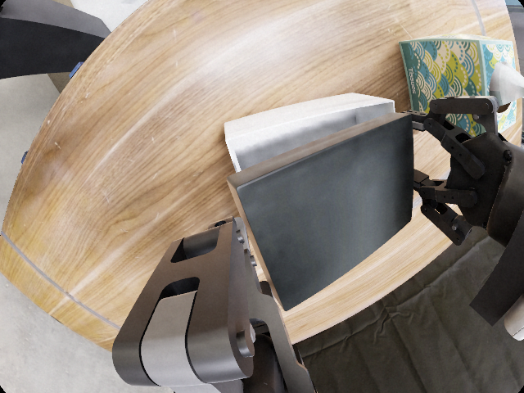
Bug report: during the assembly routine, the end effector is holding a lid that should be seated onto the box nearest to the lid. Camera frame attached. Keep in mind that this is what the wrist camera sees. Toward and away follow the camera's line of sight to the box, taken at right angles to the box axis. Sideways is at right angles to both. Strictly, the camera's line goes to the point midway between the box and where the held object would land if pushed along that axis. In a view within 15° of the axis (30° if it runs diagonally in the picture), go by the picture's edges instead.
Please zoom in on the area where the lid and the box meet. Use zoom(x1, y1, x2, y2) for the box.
zoom(190, 20, 510, 340)
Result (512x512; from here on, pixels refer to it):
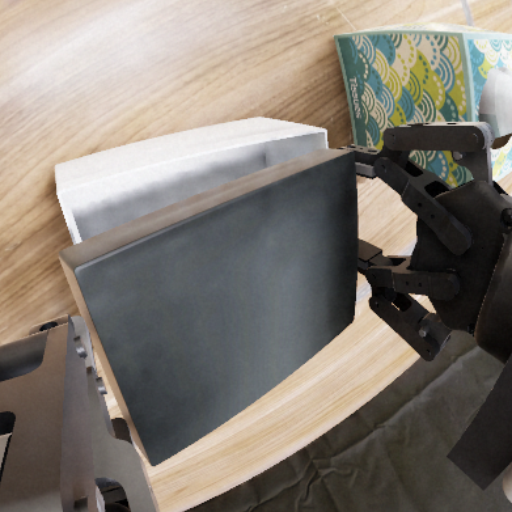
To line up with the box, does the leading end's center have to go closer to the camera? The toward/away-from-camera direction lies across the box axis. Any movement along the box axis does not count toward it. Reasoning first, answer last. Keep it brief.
Leading end at (241, 290), box at (221, 245)
Gap along the axis ≈ 29.9 mm
Pushed straight on, it lands at (218, 265)
Its miss has a component of 11.7 px farther from the camera
Scale that way ≈ 1.42 px/mm
Offset = 11.7 / 1.42 = 8.2 mm
Final answer: yes
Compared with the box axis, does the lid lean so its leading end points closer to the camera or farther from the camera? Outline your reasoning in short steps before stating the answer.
Leading end at (241, 290)
20 mm back along its center line: (268, 304)
If it were straight, that would be at (259, 311)
The difference has a component of 2.2 px farther from the camera
At about 1.45 px/mm, that's 2.2 / 1.45 = 1.5 mm
Its back end leans asin(1.5 / 20) = 4° that way, so its leading end points closer to the camera
Final answer: closer
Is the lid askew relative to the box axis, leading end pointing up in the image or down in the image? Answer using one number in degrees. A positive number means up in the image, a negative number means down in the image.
-16
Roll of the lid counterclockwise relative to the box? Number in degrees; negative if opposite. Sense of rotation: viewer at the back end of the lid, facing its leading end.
1
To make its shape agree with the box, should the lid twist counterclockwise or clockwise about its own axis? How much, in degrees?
1 degree clockwise
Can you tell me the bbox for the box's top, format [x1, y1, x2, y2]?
[55, 128, 326, 358]
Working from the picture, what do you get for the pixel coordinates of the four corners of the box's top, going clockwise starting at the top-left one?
(55, 191), (326, 128), (325, 285), (112, 358)
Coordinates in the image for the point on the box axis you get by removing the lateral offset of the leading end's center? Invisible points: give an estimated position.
(245, 269)
